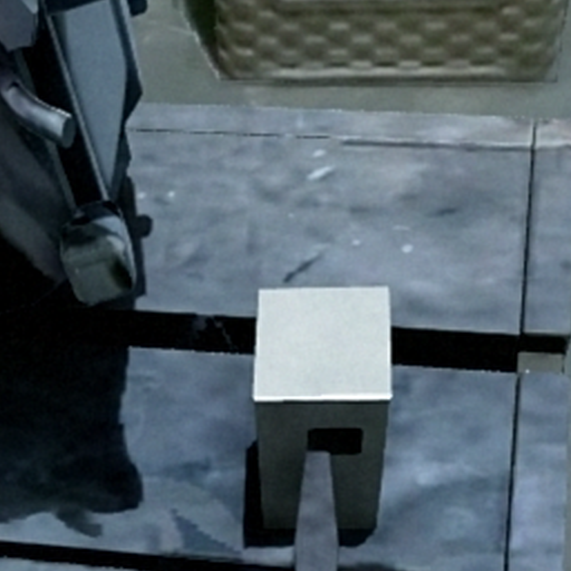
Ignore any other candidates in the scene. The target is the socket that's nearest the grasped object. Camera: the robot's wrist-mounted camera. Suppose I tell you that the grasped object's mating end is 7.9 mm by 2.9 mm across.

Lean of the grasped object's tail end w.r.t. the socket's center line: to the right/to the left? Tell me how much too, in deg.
right, 0.4 degrees
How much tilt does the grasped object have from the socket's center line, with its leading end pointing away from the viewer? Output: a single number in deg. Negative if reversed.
6.7
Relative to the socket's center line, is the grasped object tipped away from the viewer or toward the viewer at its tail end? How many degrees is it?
toward, 6.7 degrees
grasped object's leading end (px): (317, 453)
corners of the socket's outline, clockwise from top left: (306, 428), (363, 427), (361, 454), (306, 455)
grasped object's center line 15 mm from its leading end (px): (316, 501)
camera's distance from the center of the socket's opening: 20.0 cm
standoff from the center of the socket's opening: 3 mm
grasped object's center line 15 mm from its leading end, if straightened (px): (316, 507)
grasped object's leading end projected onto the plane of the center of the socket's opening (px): (317, 441)
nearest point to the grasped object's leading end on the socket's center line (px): (334, 453)
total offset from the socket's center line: 4 mm
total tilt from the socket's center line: 6.7 degrees
